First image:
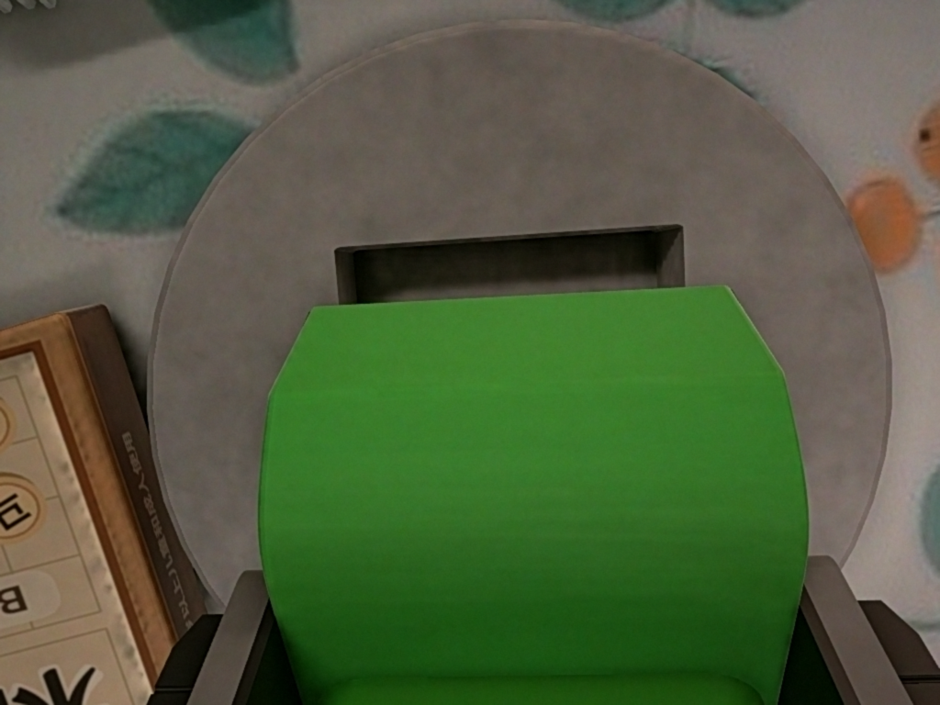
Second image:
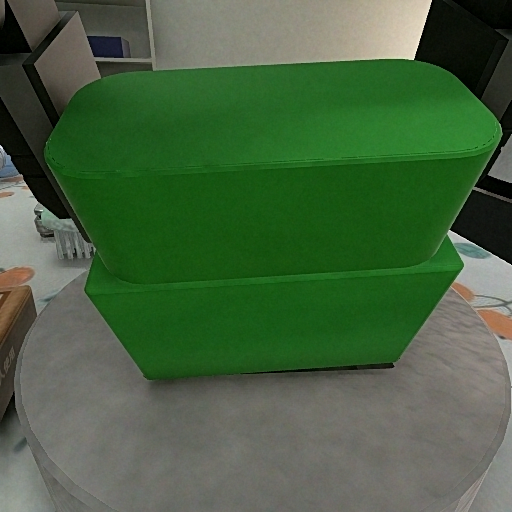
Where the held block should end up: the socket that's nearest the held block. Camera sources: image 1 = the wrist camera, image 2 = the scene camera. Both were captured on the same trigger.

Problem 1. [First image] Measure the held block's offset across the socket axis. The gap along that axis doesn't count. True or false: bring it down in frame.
False

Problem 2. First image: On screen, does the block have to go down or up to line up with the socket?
Up

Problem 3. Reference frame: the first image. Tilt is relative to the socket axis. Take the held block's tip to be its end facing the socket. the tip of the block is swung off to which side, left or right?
right

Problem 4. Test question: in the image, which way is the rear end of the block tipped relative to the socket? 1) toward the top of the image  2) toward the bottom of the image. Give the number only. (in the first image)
2

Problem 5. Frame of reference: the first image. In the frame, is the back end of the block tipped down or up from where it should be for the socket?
down

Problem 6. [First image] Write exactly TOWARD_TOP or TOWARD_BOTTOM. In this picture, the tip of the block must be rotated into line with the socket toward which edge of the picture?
TOWARD_BOTTOM
